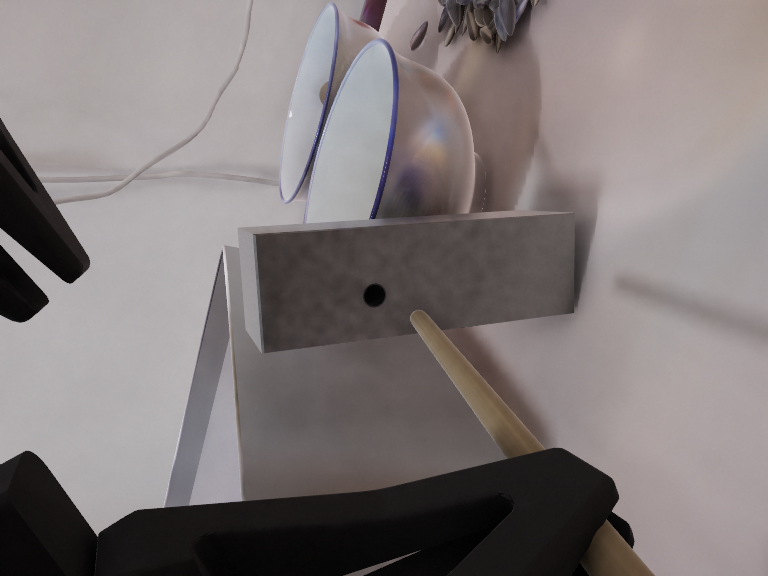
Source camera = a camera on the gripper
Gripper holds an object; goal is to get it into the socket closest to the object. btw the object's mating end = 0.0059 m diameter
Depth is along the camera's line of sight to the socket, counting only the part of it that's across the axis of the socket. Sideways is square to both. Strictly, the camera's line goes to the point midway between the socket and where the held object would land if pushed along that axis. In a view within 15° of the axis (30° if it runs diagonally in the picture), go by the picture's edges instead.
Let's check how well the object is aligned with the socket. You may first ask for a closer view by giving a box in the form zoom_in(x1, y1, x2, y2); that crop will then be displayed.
zoom_in(350, 240, 510, 400)
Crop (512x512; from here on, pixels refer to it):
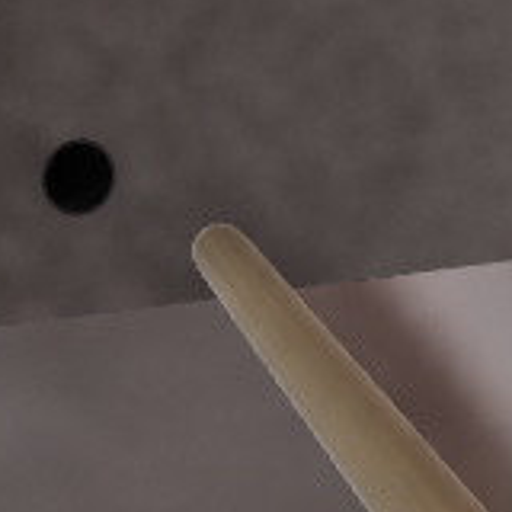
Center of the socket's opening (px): (79, 177)
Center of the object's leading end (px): (216, 246)
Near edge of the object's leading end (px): (193, 234)
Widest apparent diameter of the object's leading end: 55 px
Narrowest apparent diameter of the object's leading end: 51 px
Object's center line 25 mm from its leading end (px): (283, 331)
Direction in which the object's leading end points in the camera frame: [-0.19, -0.26, 0.95]
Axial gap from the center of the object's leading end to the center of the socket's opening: 17 mm
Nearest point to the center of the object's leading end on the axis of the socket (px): (135, 203)

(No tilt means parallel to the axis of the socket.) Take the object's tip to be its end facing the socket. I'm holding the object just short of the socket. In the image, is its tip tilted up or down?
Up

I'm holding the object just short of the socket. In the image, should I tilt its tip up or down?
Down

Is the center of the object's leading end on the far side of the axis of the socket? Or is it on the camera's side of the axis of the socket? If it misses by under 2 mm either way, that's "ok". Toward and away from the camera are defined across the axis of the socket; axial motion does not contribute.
Far side

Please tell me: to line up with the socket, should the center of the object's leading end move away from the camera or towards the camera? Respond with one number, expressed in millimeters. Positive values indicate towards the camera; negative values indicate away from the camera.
10

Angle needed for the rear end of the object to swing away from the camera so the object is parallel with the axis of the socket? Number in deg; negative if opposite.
5
